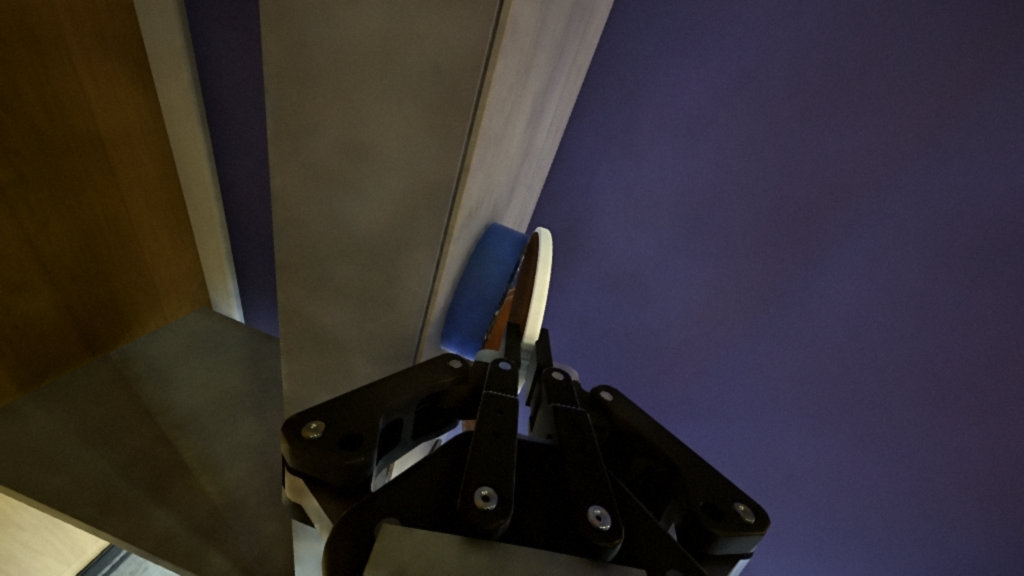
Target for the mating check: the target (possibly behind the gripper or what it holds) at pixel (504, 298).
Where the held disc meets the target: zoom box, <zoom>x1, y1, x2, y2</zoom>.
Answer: <zoom>360, 140, 710, 490</zoom>
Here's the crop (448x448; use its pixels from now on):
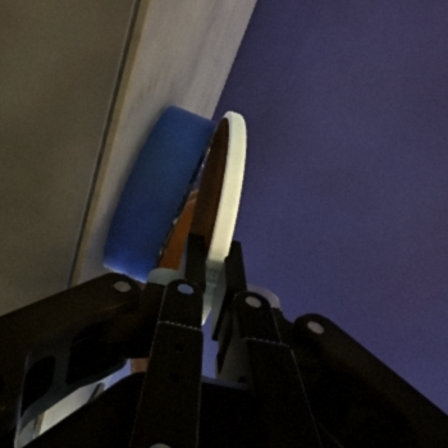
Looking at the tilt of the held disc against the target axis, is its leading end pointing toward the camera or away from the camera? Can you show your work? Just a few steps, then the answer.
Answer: If it were straight, the held disc would be seen about 90° from end-on
It's seen about 96° from end-on
Its rear end leans 96 - 90 = 6° away from the camera, so its leading end points toward the camera
So: toward
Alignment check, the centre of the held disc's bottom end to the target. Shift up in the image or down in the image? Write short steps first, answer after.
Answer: Leading end at (200, 217), target at (185, 203)
Gap along the axis ≈ 10.4 mm
Pushed straight on, it lands at (180, 208)
Its miss has a component of 7.0 px down in the image
Scale that way ≈ 1.95 px/mm
Offset = 7.0 / 1.95 = 3.6 mm
So: up
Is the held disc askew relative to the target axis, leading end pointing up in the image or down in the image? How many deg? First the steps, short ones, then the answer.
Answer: Leading end at (200, 217)
10 mm back along its center line: (220, 221)
If it were straight, that would be at (219, 225)
The difference has a component of 3.8 px up in the image
At about 2.07 px/mm, that's 3.8 / 2.07 = 1.8 mm
Its rear end leans asin(1.8 / 10) = 10° that way, so its leading end points down in the image
So: down, 10°
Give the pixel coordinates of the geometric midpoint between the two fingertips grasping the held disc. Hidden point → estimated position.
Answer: (208, 259)
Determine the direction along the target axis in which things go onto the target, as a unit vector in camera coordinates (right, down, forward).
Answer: [-0.92, -0.39, 0.03]
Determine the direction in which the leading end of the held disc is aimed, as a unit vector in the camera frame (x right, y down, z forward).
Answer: [-0.97, -0.22, -0.07]
